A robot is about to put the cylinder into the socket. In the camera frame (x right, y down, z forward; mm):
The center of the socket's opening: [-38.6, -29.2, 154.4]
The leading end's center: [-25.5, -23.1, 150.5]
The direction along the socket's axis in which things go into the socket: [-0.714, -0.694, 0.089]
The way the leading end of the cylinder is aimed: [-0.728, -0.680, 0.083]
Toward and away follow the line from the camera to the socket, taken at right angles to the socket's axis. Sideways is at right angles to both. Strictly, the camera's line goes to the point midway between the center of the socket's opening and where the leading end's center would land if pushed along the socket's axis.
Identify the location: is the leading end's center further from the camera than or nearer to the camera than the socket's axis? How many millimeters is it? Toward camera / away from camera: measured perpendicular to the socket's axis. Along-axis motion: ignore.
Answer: 2.8 mm nearer
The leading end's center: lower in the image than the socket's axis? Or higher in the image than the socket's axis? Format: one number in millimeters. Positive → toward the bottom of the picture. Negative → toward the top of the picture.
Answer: -4.7
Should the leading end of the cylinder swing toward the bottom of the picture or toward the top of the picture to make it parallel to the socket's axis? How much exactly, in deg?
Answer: 1 degree up
